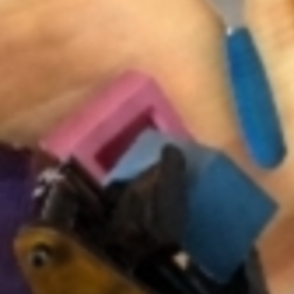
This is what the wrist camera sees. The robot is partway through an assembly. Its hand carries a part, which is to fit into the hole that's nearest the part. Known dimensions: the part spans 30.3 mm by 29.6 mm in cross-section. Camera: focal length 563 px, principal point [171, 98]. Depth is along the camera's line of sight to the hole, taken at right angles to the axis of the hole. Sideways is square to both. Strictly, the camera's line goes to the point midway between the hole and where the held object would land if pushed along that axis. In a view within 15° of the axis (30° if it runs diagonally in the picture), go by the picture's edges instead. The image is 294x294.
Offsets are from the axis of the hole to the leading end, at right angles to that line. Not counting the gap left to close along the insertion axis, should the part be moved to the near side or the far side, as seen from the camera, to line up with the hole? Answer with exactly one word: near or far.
far

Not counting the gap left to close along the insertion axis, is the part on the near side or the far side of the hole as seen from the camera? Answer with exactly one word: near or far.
near

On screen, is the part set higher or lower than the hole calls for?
lower

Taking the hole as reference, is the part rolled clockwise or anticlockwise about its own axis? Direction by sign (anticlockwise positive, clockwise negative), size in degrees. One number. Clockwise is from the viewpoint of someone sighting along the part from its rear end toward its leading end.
10

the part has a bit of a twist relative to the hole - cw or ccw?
ccw

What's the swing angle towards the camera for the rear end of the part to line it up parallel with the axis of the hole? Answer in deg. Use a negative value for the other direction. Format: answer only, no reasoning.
-7

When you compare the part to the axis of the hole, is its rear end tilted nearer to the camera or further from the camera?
Nearer

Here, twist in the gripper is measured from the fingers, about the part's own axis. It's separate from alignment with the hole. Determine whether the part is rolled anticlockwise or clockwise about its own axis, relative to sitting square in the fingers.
Anticlockwise

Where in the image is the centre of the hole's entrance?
[142, 157]

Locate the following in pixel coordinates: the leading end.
[149, 178]

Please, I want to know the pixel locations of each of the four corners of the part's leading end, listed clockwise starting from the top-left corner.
[146, 125], [197, 170], [151, 230], [97, 187]

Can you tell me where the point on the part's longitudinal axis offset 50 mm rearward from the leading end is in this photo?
[207, 210]

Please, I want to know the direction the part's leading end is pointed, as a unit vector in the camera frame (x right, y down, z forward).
[-0.40, -0.07, 0.91]

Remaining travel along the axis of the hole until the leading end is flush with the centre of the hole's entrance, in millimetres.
Can't tell exactly from this far: roughly 3 to 29 mm. A closer look would settle it.

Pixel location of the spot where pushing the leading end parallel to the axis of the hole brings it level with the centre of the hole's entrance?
[125, 164]

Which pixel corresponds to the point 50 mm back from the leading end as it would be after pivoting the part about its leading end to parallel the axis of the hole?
[220, 222]
